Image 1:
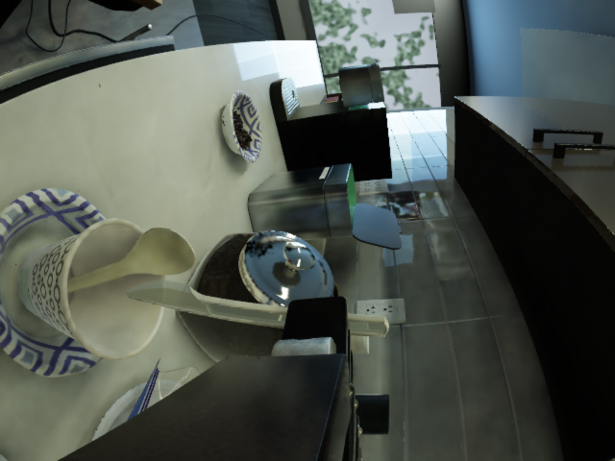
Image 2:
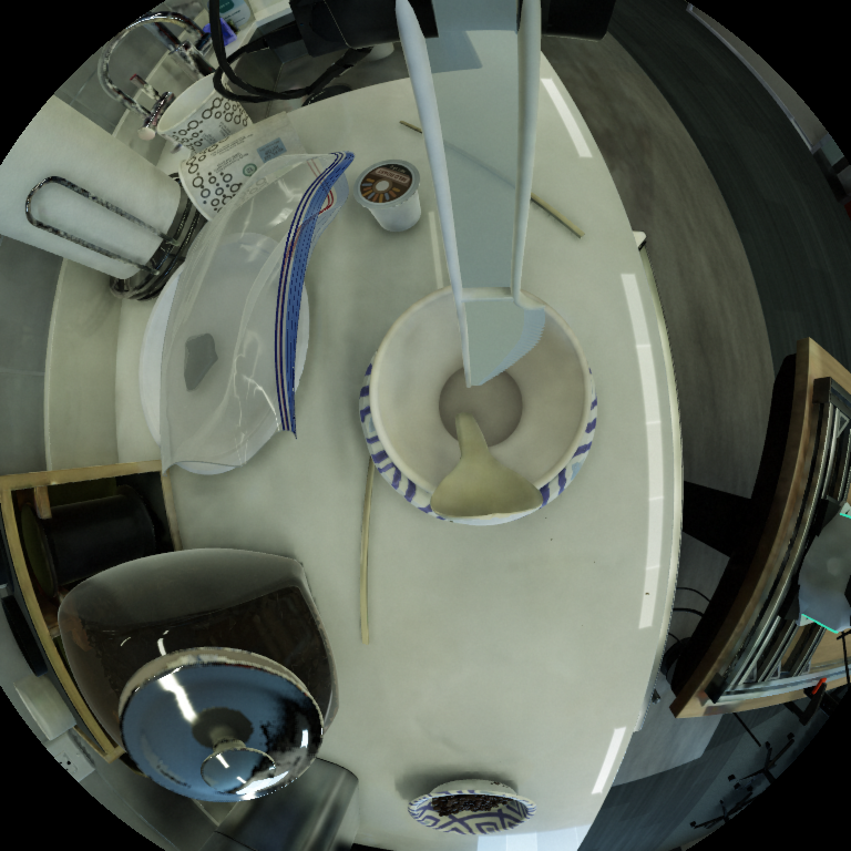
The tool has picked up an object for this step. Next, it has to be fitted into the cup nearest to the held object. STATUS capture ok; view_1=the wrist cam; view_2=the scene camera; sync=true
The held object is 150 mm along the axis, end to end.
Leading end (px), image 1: (125, 293)
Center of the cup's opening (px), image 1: (122, 290)
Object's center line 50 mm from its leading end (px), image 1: (181, 306)
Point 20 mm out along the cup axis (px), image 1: (143, 291)
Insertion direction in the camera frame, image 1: [-0.97, 0.07, 0.23]
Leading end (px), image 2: (475, 385)
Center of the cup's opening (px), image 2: (480, 388)
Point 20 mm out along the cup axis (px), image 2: (480, 382)
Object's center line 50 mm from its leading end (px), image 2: (471, 331)
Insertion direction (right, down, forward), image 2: [0.16, 0.00, 0.99]
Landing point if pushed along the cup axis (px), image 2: (475, 386)
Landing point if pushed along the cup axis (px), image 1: (122, 293)

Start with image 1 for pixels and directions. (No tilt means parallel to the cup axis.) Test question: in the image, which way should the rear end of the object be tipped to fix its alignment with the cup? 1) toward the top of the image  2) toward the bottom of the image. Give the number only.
1

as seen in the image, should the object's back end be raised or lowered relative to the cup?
it should be raised.

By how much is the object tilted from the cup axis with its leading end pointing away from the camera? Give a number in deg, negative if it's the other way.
6
